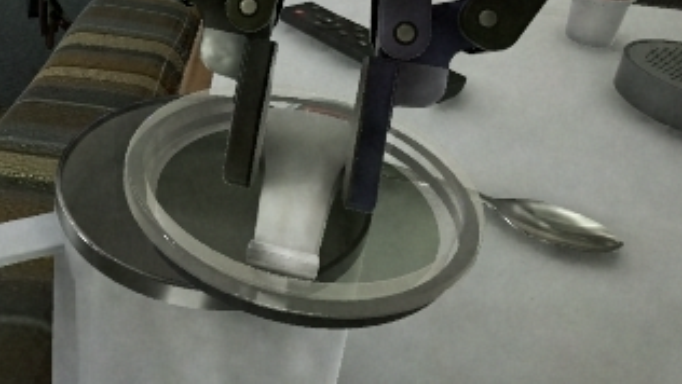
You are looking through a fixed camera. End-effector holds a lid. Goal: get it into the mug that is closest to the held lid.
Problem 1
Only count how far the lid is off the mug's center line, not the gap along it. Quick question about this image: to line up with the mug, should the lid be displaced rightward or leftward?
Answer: It should be displaced leftward.
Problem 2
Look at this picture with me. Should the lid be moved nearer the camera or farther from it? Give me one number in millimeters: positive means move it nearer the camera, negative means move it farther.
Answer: -11.0 mm
